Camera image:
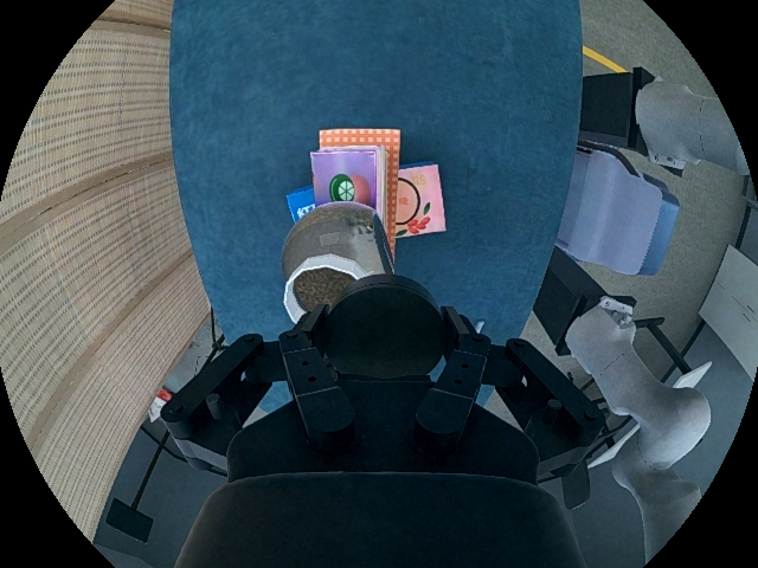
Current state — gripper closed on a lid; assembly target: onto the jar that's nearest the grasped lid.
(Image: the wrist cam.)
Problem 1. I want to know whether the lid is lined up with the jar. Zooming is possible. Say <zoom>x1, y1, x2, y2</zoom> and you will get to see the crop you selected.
<zoom>180, 110, 530, 460</zoom>
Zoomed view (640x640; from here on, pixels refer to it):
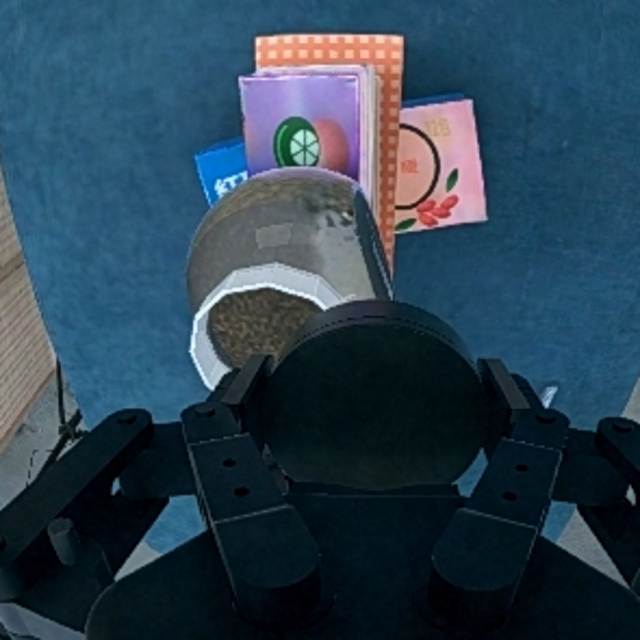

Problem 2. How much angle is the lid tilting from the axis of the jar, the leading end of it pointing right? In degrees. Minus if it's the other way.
+1.3

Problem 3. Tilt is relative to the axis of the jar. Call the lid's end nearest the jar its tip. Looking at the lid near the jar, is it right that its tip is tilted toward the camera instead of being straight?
No

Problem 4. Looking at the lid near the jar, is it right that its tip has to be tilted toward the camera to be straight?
Yes
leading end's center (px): (374, 396)
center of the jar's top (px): (271, 359)
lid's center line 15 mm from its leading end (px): (374, 425)
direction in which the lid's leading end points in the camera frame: [0.03, -0.40, 0.92]
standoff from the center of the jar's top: 15 mm
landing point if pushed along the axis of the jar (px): (375, 367)
